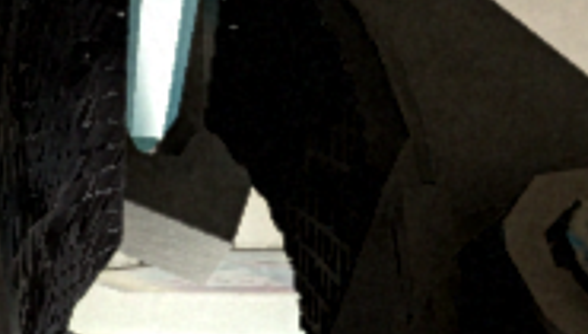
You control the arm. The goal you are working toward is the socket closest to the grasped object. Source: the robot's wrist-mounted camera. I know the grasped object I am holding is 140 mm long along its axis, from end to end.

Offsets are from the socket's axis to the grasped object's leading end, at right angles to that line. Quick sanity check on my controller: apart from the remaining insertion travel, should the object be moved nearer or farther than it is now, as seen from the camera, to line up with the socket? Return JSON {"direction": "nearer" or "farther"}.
{"direction": "farther"}

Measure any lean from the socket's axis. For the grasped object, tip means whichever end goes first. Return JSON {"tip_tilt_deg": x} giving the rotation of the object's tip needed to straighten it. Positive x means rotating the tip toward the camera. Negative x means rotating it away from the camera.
{"tip_tilt_deg": -6}

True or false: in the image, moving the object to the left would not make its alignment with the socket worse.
False

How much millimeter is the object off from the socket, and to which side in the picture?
3.0 mm to the left

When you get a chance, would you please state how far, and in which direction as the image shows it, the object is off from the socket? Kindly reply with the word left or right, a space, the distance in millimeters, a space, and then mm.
left 3.0 mm
